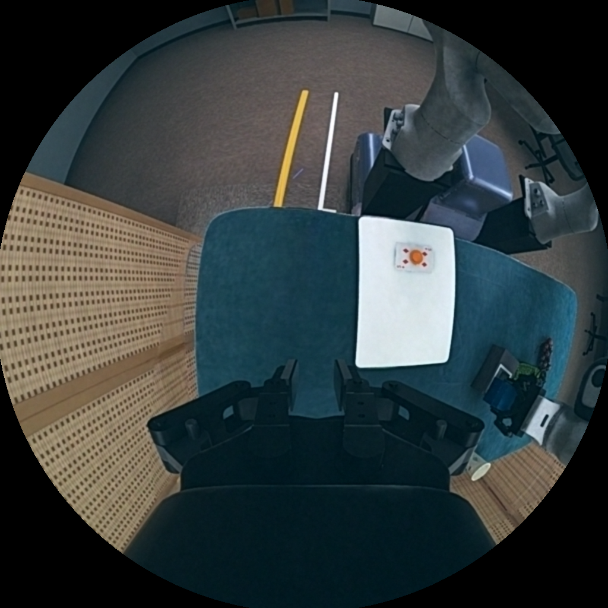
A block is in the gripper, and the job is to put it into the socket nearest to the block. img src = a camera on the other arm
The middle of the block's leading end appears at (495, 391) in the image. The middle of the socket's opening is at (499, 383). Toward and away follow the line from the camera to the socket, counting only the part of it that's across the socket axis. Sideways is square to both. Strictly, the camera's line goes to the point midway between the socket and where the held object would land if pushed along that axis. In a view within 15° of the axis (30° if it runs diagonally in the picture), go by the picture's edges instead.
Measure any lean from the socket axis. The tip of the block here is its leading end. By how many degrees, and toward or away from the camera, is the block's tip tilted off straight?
8.3 degrees, away from the camera.

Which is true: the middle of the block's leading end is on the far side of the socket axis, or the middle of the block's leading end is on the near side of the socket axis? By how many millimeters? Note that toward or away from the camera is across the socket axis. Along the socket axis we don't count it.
Hard to tell from this view: probably between 23 mm to the near side and 1 mm to the near side. I'd look again from closer, or from another side.
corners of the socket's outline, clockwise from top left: (500, 366), (510, 375), (497, 398), (486, 390)
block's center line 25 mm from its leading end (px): (500, 394)
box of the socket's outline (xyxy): [486, 366, 510, 398]
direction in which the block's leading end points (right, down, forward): [0.16, 0.02, 0.99]

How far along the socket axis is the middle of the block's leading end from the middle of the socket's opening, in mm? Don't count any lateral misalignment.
Hard to tell at this size: probably 0 to 64 mm. A closer look would settle it.
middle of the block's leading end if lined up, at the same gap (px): (501, 384)
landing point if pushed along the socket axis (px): (493, 390)
